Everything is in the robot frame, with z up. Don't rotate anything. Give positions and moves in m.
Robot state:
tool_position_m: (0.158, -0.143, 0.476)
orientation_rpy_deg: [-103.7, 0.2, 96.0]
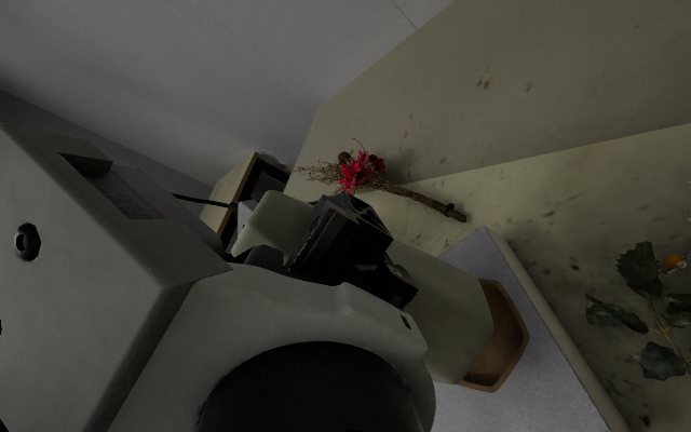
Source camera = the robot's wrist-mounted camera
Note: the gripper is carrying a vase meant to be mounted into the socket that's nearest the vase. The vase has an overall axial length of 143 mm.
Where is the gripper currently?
(0.158, -0.143, 0.476)
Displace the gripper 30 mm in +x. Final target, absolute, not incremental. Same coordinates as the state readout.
(0.188, -0.143, 0.476)
